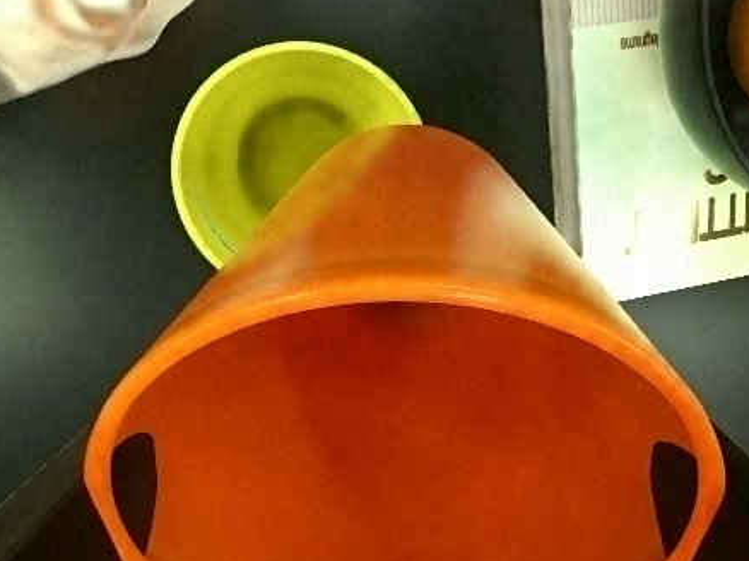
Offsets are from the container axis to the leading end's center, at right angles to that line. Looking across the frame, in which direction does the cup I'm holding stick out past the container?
To the right.

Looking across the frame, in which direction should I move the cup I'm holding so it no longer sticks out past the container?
To the left.

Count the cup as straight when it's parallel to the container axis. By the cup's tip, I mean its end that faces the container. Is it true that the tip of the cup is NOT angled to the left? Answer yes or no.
yes

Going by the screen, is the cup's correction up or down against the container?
The correction is up on the screen.

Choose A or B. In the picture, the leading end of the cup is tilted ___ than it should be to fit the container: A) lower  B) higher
B

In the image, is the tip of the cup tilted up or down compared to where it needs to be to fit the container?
up

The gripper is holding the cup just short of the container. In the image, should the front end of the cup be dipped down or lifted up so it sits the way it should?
down
